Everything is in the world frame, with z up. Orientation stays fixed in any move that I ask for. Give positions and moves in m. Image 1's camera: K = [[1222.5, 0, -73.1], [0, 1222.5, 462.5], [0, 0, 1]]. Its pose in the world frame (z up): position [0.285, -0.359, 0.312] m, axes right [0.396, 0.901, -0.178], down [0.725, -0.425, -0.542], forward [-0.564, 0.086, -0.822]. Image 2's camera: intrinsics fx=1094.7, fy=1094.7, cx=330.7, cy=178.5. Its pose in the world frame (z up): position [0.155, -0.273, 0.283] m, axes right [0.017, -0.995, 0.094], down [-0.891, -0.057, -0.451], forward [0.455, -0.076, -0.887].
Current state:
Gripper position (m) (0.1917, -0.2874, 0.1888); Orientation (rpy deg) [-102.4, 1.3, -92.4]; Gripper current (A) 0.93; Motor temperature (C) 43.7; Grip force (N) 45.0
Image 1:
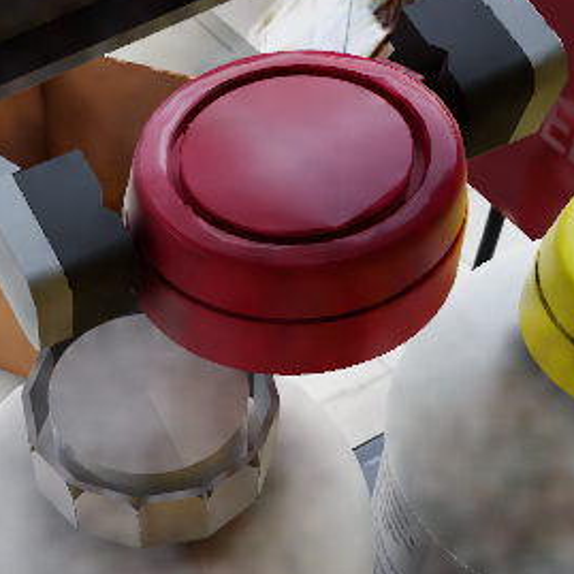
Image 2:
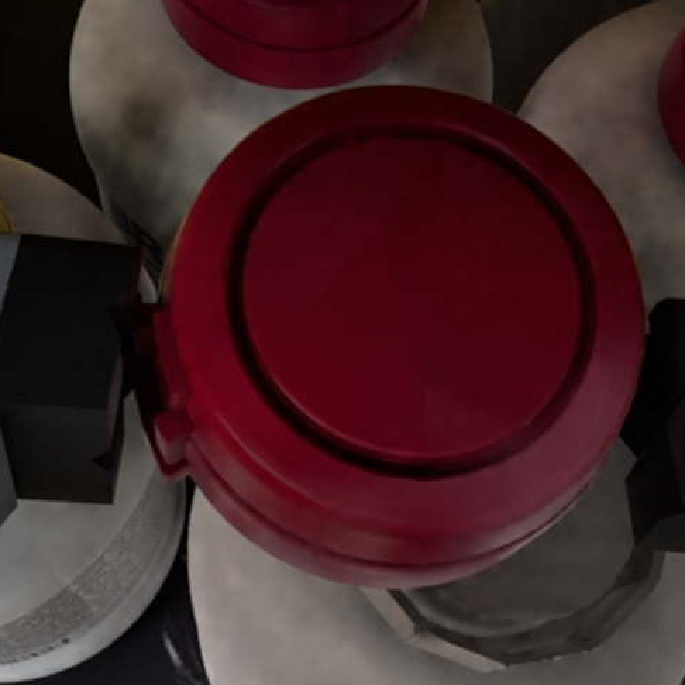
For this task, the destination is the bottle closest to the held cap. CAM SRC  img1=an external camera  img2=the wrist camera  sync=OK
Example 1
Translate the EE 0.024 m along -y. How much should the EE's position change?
(0.0000, -0.0240, 0.0000)
